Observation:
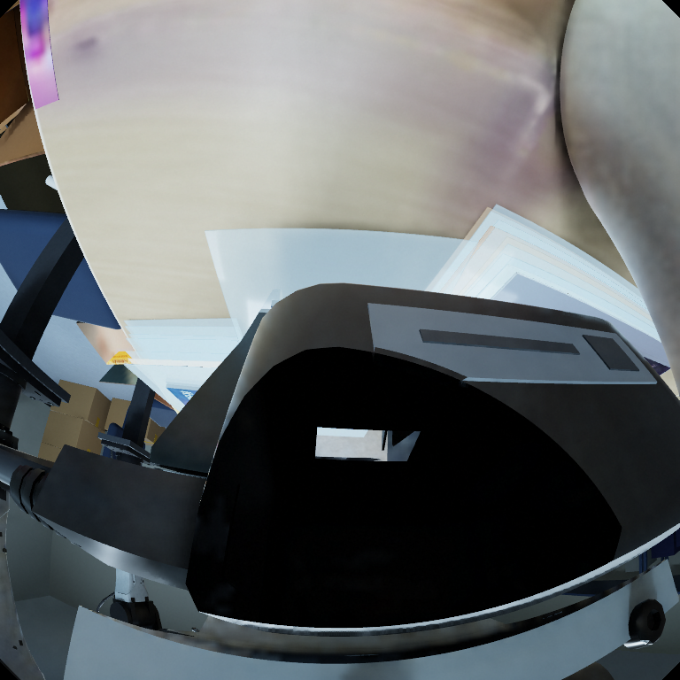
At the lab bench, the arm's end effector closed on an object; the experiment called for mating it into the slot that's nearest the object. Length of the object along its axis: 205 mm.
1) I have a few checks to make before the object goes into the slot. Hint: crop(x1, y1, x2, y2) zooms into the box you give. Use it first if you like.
crop(100, 130, 450, 480)
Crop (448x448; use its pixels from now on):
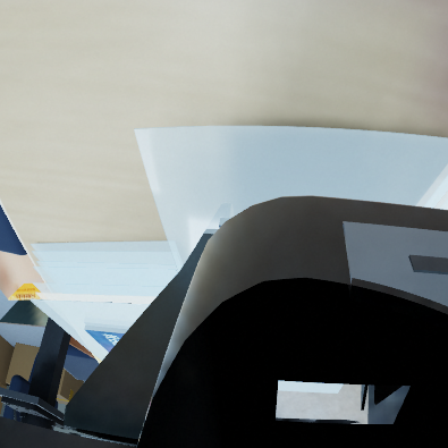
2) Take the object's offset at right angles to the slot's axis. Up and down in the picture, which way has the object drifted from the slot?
Up
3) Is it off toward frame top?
Yes
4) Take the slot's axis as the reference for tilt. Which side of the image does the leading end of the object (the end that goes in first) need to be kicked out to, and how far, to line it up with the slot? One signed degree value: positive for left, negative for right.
-4°
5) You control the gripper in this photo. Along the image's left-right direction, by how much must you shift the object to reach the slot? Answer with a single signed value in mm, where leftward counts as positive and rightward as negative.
-17 mm
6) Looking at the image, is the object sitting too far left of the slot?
Yes
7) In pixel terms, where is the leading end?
(279, 390)
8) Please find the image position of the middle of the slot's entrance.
(305, 421)
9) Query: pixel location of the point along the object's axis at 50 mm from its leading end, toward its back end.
(282, 365)
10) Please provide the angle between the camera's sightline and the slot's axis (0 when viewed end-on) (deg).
11°
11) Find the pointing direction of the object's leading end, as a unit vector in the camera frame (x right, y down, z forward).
[-0.09, 0.53, 0.84]
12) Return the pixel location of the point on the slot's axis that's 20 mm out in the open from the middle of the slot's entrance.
(306, 415)
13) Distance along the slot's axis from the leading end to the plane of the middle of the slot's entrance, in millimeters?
Hard to tell from nearly end-on: about 18 to 48 mm. A look from the side would help.
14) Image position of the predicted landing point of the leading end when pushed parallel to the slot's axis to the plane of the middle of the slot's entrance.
(281, 401)
